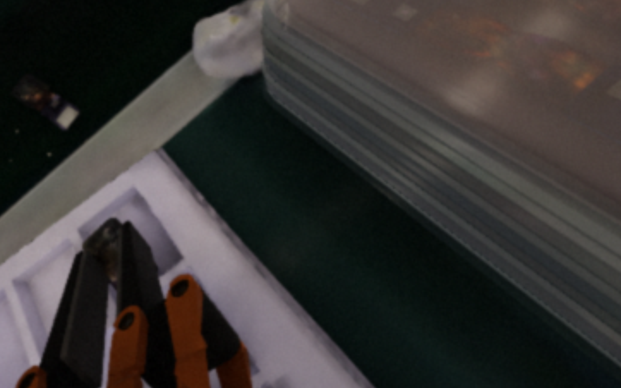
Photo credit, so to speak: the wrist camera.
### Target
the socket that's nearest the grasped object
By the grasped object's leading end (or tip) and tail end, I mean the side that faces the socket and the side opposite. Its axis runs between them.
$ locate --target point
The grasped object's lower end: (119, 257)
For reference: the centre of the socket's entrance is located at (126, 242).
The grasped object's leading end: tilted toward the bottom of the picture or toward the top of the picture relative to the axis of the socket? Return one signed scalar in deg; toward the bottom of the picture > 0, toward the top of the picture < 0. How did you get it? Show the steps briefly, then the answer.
Leading end at (119, 257)
10 mm back along its center line: (115, 262)
If it were straight, that would be at (112, 255)
The difference has a component of 5.6 px toward the bottom of the picture
At about 2.03 px/mm, that's 5.6 / 2.03 = 2.8 mm
Its tail end leans asin(2.8 / 10) = 16° that way, so its leading end points toward the top of the picture
Answer: -16
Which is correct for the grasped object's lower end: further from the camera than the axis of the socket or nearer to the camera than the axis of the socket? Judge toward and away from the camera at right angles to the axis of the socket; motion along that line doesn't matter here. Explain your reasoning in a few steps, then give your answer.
Leading end at (119, 257), socket at (126, 242)
Gap along the axis ≈ 13.2 mm
Pushed straight in, it lands at (129, 259)
Its miss has a component of 6.8 px nearer to the camera
Scale that way ≈ 1.55 px/mm
Offset = 6.8 / 1.55 = 4.4 mm
Answer: Nearer
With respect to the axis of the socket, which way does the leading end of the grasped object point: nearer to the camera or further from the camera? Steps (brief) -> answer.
Leading end at (119, 257)
10 mm back along its center line: (115, 262)
If it were straight, that would be at (112, 255)
The difference has a component of 4.1 px nearer to the camera
At about 1.74 px/mm, that's 4.1 / 1.74 = 2.4 mm
Its tail end leans asin(2.4 / 10) = 14° that way, so its leading end points further from the camera
Answer: Further
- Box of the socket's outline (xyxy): [76, 183, 184, 309]
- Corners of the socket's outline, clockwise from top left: (76, 229), (134, 183), (184, 258), (117, 309)
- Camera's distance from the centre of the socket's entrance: 19.9 cm
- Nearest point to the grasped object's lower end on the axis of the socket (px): (117, 239)
